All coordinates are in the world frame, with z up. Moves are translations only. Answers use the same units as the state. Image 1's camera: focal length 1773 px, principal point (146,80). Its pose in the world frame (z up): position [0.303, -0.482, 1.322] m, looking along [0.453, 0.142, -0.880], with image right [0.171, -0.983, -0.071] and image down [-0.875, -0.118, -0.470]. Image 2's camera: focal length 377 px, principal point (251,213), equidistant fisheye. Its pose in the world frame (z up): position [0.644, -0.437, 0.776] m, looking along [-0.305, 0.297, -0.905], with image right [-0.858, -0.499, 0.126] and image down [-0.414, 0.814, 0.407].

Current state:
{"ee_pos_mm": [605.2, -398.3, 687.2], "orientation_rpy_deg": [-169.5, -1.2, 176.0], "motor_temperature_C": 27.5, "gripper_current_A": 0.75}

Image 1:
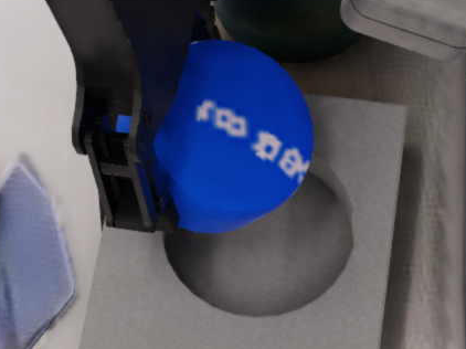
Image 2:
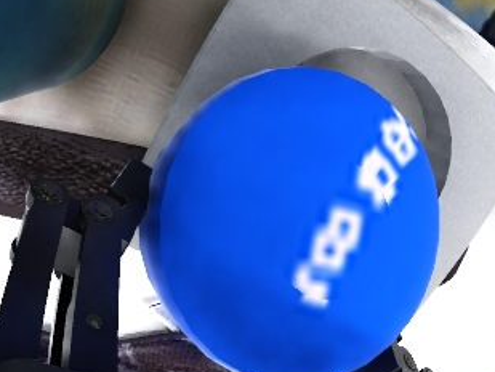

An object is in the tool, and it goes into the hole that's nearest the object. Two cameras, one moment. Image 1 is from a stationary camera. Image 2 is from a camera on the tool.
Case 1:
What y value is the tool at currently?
-398.3 mm

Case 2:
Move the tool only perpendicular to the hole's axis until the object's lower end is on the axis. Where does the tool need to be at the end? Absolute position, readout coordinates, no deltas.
[582.8, -423.9, 687.2]
